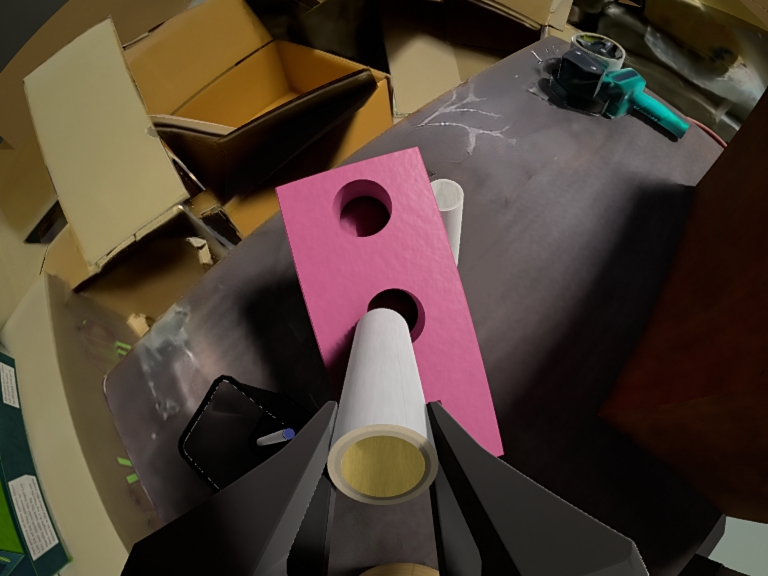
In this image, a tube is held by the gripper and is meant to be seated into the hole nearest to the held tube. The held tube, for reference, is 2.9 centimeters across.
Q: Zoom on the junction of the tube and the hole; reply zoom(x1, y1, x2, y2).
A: zoom(280, 250, 470, 440)
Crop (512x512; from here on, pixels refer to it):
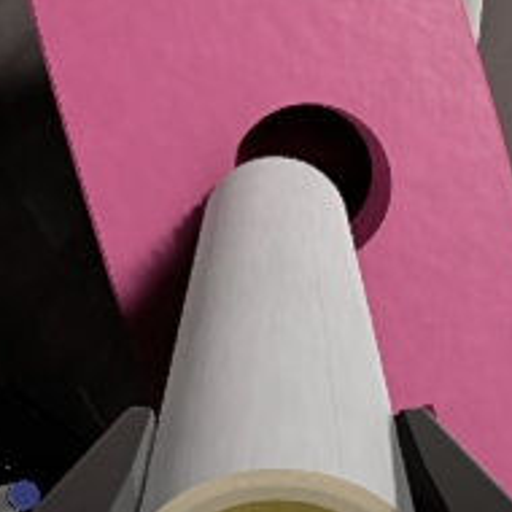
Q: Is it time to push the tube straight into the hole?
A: Not yet. Swing the tube's tail end 12° up in the image, pivoting on its leading end. Shift the tube 7 mm right and 8 mm up in the image. Then push it straight in.
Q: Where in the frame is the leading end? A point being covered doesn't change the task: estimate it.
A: x=275, y=226
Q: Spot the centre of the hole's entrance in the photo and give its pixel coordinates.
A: x=310, y=185
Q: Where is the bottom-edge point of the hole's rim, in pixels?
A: x=309, y=266
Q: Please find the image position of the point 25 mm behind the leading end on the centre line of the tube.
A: x=275, y=271
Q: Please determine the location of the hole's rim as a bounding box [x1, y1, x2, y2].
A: [227, 102, 391, 266]
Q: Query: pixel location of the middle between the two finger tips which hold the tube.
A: x=276, y=449
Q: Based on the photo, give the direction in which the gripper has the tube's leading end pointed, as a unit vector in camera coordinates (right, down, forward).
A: [-0.01, -0.20, 0.98]
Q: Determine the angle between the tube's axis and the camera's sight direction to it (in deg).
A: 19
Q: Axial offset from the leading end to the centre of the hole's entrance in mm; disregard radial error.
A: Unclear from nearly end-on: probably 0 to 17 mm. A side view would help.
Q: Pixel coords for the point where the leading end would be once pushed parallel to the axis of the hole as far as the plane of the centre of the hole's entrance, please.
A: x=275, y=223
